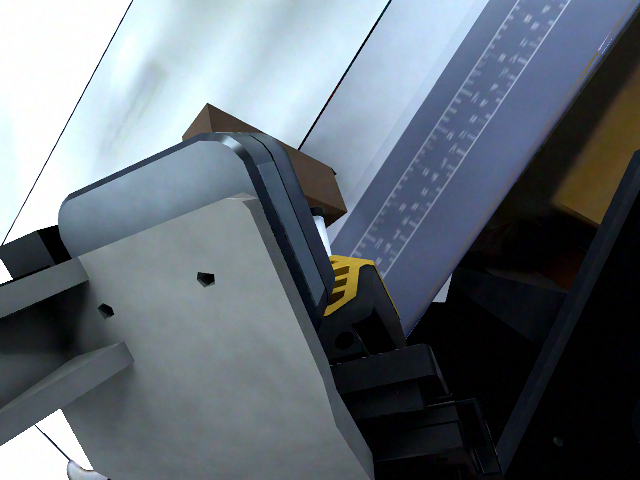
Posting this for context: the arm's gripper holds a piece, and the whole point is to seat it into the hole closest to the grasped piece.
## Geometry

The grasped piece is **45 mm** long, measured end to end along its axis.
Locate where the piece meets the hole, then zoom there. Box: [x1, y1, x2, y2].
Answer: [260, 180, 360, 280]
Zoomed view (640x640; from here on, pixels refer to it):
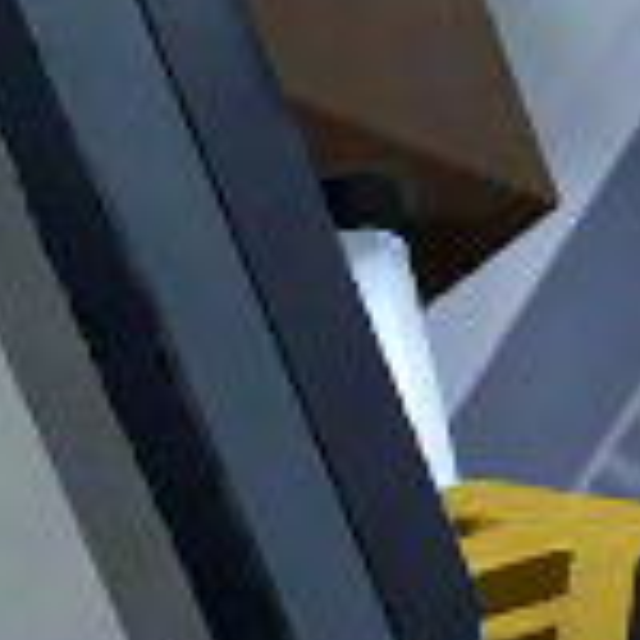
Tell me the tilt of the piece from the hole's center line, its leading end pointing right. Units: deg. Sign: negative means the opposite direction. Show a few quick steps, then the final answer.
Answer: Leading end at [356, 256]
10 mm back along its center line: [374, 359]
If it were straight, that would be at [388, 357]
The difference has a component of 13.7 px left
At about 12.48 px/mm, that's 13.7 / 12.48 = 1.1 mm
Its back end leans asin(1.1 / 10) = 6° that way, so its leading end points right
=> 6
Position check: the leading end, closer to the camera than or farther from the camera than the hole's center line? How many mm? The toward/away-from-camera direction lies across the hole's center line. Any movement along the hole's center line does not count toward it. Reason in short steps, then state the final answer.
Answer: Leading end at [356, 256], hole at [341, 212]
Gap along the axis ≈ 1.6 mm
Pushed straight in, it lands at [351, 240]
Its miss has a component of 29.7 px farther from the camera
Scale that way ≈ 6.68 px/mm
Offset = 29.7 / 6.68 = 4.4 mm
=> Farther, 4.4 mm
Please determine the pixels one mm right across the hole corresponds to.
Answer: 12.4
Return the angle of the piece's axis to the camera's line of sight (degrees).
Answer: 57 deg
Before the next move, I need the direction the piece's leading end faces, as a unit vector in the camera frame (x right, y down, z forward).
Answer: [-0.15, -0.86, 0.49]
